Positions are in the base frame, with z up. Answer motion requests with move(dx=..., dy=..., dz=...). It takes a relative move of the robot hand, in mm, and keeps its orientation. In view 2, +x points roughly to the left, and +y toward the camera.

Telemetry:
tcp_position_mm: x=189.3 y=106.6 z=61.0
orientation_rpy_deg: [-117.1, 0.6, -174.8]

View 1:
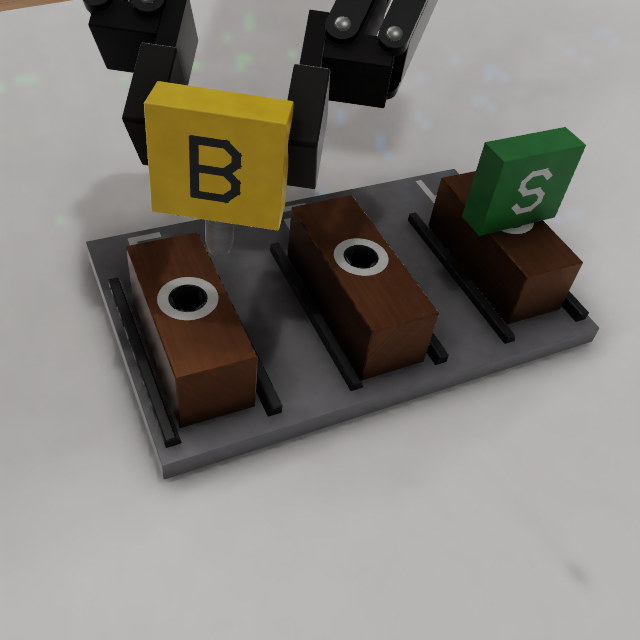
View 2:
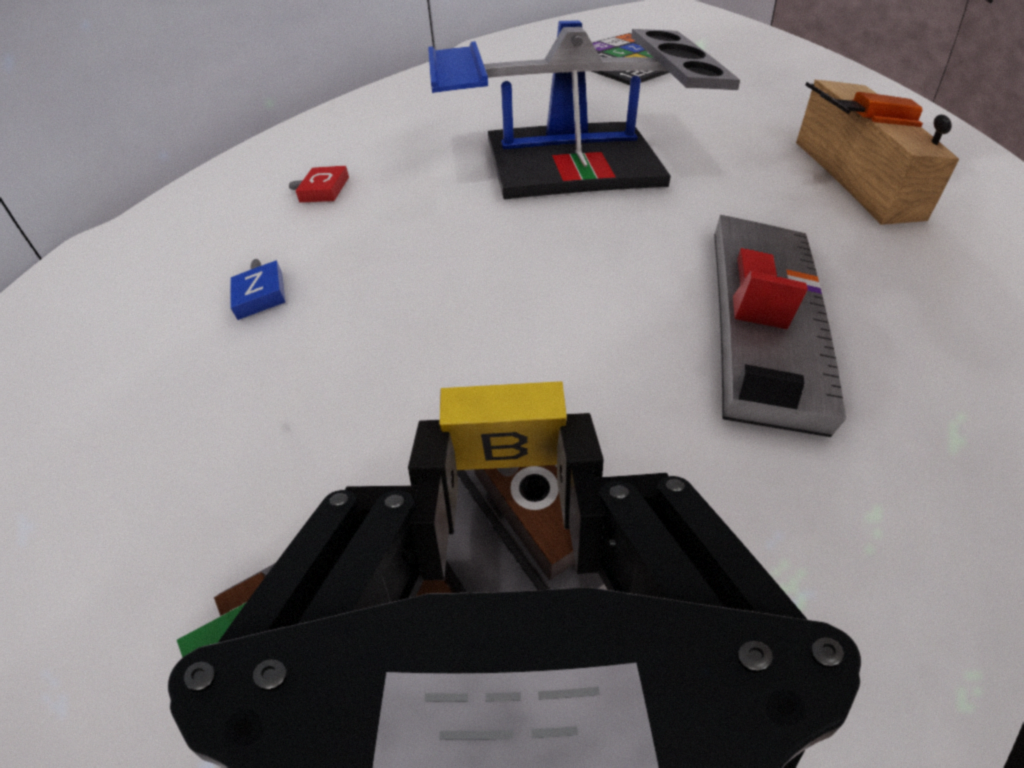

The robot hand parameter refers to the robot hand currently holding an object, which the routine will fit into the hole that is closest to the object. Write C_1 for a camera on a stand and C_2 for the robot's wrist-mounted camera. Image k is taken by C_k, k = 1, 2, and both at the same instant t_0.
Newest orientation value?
[-117.1, 0.6, -174.8]
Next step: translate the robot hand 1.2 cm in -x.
move(dx=-12.0, dy=0.0, dz=0.0)
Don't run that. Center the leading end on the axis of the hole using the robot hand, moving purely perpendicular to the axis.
move(dx=-7.1, dy=-1.6, dz=0.0)
